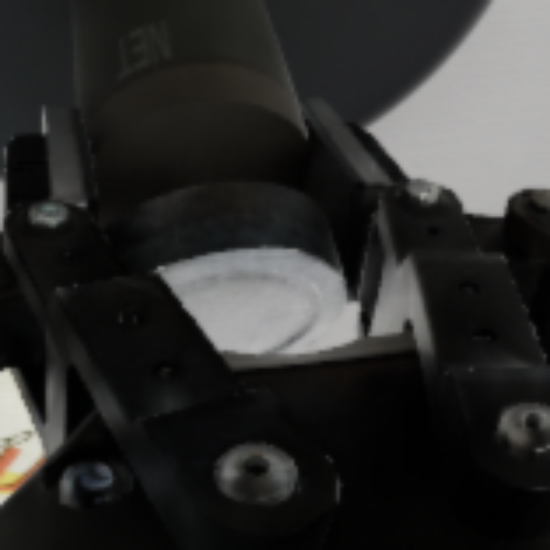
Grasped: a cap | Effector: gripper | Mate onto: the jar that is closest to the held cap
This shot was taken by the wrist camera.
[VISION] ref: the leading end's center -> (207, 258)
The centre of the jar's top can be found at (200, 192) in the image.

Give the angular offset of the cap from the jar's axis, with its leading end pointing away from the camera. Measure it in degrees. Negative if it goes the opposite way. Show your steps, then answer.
Leading end at (207, 258)
10 mm back along its center line: (217, 310)
If it were straight, that would be at (215, 307)
The difference has a component of 4.4 px away from the camera
At about 3.67 px/mm, that's 4.4 / 3.67 = 1.2 mm
Its tail end leans asin(1.2 / 10) = 7° that way, so its leading end points toward the camera
=> -7
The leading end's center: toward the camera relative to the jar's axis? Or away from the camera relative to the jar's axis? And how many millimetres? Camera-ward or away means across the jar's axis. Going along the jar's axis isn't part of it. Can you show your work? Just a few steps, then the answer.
Leading end at (207, 258), jar at (200, 192)
Gap along the axis ≈ 11.6 mm
Pushed straight on, it lands at (198, 206)
Its miss has a component of 13.4 px away from the camera
Scale that way ≈ 3.94 px/mm
Offset = 13.4 / 3.94 = 3.4 mm
=> 3.4 mm away
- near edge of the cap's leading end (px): (194, 185)
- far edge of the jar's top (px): (213, 265)
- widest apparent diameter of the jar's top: 239 px
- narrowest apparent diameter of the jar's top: 162 px
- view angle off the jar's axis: 47 deg
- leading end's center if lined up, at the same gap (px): (210, 244)
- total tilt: 7 deg
